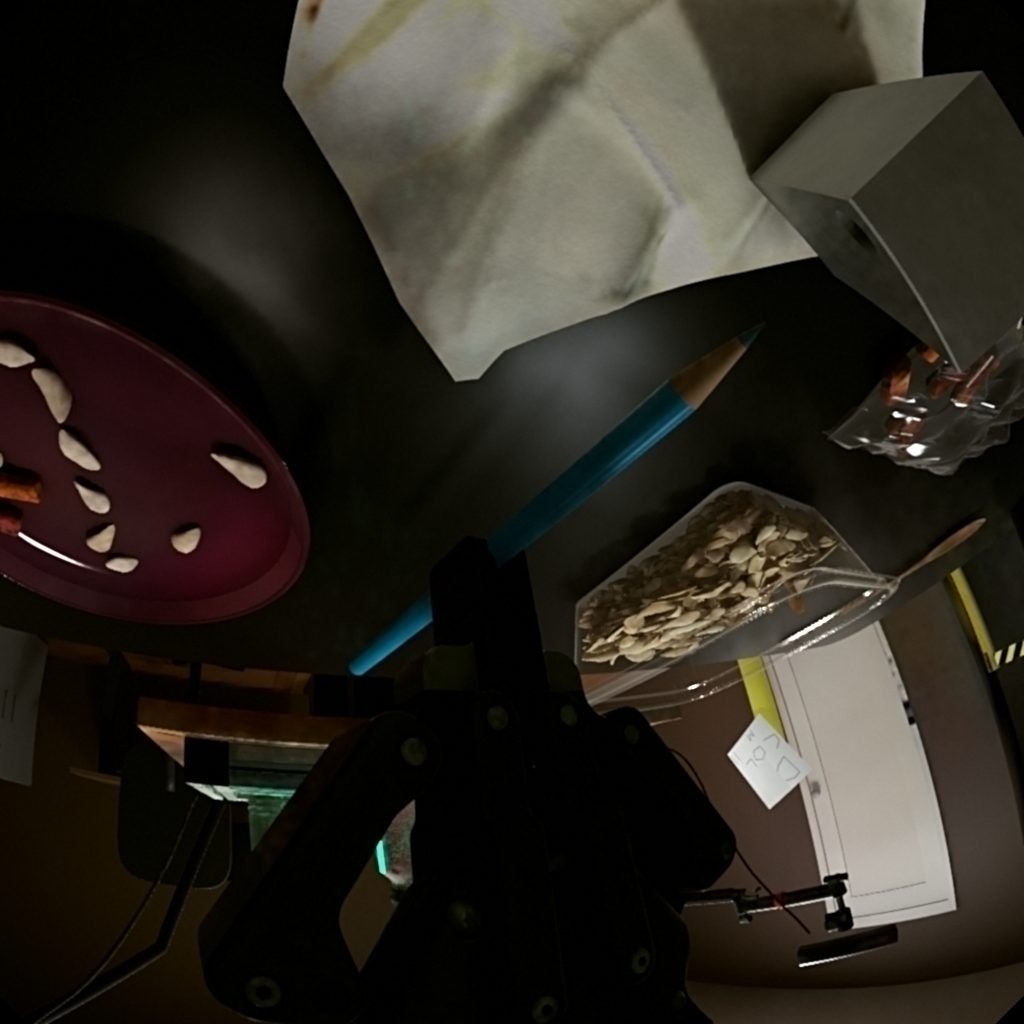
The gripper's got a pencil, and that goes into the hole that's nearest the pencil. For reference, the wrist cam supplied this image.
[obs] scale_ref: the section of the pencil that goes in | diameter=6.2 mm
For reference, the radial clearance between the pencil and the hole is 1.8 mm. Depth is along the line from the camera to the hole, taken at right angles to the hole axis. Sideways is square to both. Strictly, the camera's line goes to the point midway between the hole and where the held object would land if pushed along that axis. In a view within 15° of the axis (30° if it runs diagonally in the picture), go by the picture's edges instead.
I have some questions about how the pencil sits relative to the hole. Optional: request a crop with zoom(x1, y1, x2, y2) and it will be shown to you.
zoom(570, 140, 910, 480)
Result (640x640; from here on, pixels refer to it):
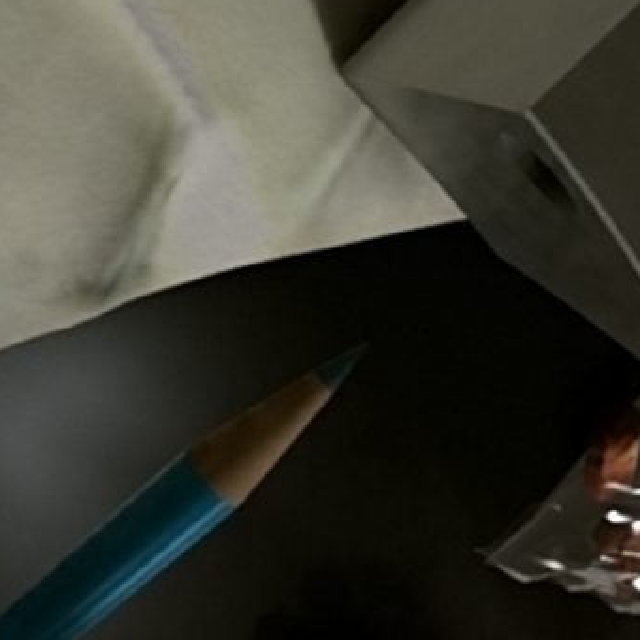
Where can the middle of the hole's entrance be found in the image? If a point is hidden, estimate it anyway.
(540,175)
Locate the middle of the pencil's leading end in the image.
(371,339)
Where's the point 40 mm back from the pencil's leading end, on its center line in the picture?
(70,599)
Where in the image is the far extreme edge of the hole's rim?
(532,183)
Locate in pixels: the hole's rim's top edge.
(500,133)
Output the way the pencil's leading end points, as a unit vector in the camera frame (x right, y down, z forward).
[0.58, -0.52, -0.62]
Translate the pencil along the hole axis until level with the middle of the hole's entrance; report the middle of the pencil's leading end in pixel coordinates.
(546,176)
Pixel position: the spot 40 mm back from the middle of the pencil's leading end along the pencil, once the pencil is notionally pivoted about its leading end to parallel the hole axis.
(78,605)
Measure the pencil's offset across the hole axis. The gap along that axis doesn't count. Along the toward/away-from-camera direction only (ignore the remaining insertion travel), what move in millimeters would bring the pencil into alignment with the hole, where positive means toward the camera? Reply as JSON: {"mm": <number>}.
{"mm": -1.6}
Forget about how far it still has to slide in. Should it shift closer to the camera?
No
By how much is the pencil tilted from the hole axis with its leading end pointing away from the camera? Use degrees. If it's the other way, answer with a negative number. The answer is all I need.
0.8
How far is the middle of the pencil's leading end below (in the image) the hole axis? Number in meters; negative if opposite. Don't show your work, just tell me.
0.0004
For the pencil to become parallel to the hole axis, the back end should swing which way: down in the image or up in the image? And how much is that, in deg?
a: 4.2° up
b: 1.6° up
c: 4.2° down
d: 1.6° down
d
